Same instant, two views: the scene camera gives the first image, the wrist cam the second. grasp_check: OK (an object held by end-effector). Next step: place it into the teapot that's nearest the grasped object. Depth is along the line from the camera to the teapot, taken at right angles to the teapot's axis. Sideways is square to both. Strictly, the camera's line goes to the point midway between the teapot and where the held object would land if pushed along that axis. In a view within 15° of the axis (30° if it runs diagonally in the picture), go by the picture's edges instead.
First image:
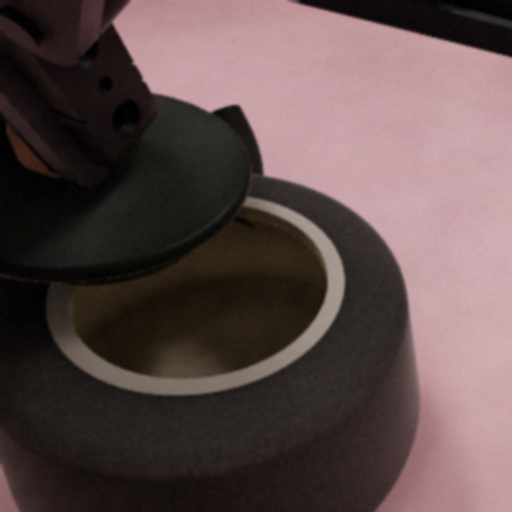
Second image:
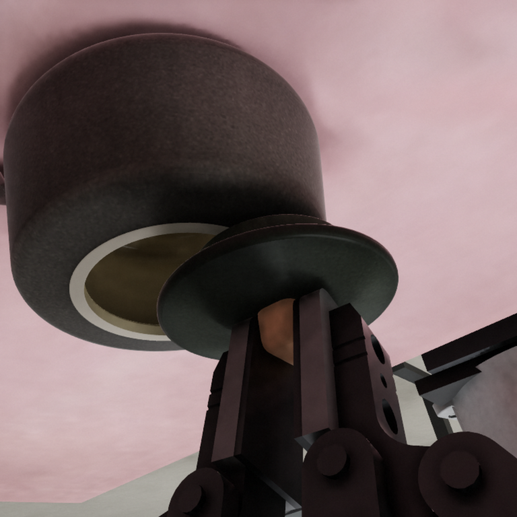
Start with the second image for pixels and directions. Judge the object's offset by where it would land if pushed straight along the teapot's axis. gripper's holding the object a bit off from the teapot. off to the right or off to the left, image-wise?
to the right
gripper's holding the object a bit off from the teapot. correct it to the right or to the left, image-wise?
to the left
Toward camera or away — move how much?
9 mm away from the camera.
